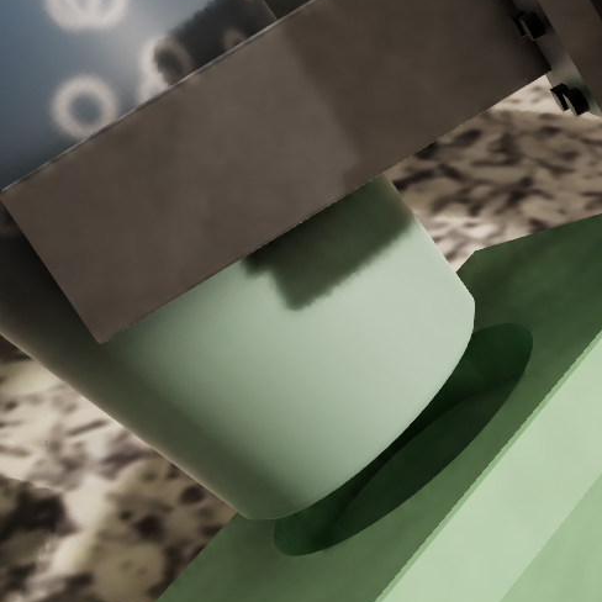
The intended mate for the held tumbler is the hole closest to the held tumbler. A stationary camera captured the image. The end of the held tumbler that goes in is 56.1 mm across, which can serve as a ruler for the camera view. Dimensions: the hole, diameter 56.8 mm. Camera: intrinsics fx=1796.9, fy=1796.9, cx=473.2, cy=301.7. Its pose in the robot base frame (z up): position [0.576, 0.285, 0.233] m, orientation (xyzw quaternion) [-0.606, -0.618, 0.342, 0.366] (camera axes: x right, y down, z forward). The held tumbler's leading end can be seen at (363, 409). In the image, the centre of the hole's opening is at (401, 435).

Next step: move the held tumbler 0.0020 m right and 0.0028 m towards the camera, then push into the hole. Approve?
Not yet. Swing the held tumbler's rear end 3 degrees right, pivoting on its leading end. Then make that move, and slide it straight in.
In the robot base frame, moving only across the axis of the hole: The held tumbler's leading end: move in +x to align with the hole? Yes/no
yes
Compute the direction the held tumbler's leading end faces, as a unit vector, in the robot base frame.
[0.11, 0.68, -0.72]
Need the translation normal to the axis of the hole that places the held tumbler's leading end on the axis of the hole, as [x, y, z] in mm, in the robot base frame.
[1.7, 2.1, 2.1]
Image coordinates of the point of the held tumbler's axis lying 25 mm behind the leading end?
(263, 307)
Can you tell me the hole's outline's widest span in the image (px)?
334
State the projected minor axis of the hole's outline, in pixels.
98
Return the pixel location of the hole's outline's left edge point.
(275, 546)
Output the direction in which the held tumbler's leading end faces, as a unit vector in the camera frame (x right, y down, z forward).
[0.65, 0.71, 0.28]
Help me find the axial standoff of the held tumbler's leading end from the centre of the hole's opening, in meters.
0.0071
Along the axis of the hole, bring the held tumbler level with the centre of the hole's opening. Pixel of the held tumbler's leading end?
(389, 439)
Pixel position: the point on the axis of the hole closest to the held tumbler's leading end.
(375, 405)
